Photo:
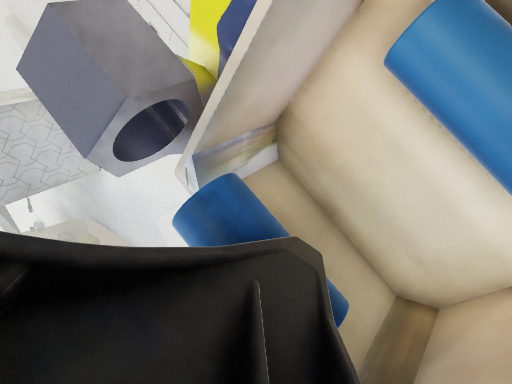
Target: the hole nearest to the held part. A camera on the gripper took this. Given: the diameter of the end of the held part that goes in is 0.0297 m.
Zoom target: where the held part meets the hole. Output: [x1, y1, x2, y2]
[50, 60, 270, 280]
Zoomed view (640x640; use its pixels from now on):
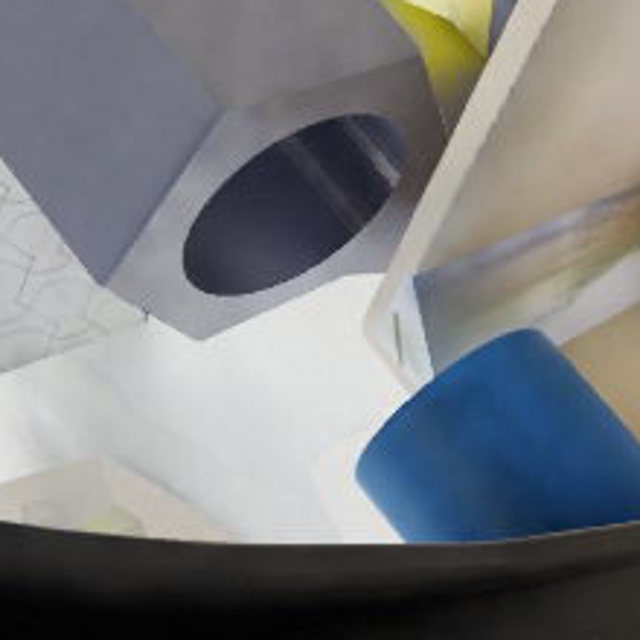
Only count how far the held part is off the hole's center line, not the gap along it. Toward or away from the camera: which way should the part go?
Away from the camera
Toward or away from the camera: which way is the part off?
Toward the camera
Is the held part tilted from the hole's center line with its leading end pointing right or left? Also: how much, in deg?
0 degrees
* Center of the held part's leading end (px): (449, 403)
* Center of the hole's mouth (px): (301, 210)
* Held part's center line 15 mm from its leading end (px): (525, 494)
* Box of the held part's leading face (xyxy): [349, 323, 540, 480]
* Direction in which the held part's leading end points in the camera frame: [-0.65, -0.75, 0.16]
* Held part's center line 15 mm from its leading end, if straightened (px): (524, 495)
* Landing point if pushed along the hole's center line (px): (291, 209)
